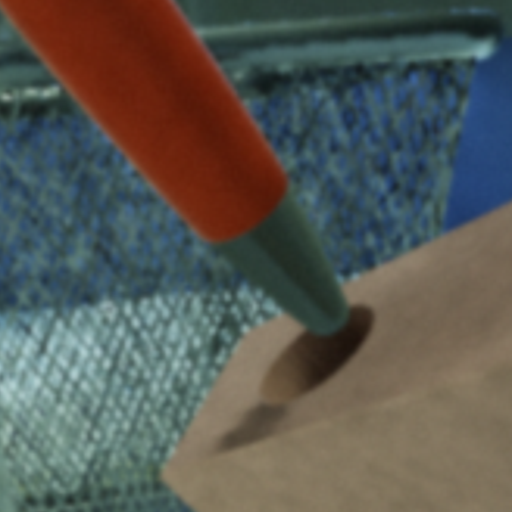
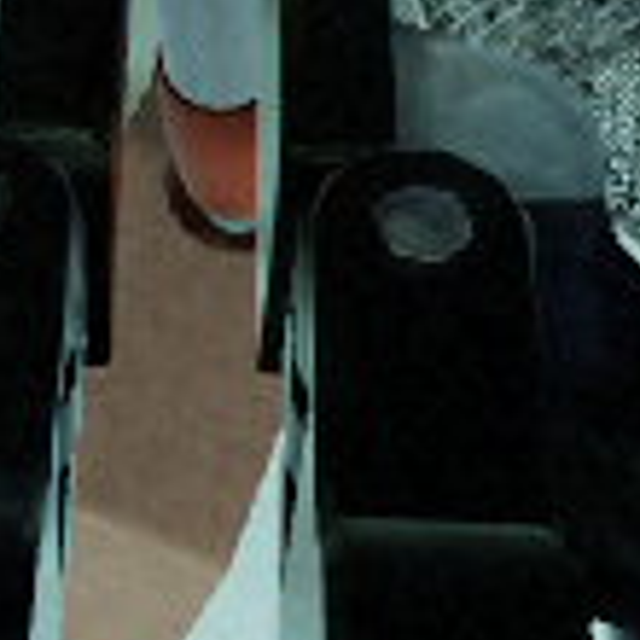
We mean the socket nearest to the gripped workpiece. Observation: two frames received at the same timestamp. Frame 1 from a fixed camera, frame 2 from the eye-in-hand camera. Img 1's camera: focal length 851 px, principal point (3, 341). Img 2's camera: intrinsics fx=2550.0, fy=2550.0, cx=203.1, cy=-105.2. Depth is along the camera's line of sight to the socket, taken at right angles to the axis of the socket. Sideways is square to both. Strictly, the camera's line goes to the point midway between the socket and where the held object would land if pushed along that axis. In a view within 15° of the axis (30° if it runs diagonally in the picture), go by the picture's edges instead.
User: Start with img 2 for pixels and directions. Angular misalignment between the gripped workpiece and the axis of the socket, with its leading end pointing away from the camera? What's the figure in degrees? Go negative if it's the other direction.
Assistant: 14
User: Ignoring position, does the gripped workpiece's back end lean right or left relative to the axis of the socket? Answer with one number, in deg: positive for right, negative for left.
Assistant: -7
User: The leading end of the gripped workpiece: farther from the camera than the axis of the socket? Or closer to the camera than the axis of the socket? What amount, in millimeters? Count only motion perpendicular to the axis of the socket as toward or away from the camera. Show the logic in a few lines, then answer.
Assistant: Img 2: leading end at (238, 213), socket at (234, 187)
Img 1: leading end at (332, 322), socket at (314, 354)
Let g be the gap along the axis, d the offset away from img 2's camera, and s the offset to the right in img 2
s ≈ 1.5 mm
In img 2 it looks -2.3 mm out along the axis: 0.45 g + 0.89 d - 0.01 s = -2.3
In img 1 it looks 1.3 mm out along the axis: 0.93 g + 0.25 d + 0.26 s = 1.3
Solving: g = 1.9 mm, d = -3.5 mm
Answer: 3.5 mm closer
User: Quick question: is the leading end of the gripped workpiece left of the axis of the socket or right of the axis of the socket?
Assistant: Right
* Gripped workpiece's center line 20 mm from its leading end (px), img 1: (226, 184)
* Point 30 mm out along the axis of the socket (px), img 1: (119, 156)
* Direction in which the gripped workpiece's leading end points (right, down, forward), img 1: [0.65, 0.65, 0.38]
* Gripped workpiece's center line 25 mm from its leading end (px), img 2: (231, 149)
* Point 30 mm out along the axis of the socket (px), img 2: (293, 58)
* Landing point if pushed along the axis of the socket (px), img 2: (235, 220)
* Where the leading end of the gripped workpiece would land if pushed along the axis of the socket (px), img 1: (344, 334)
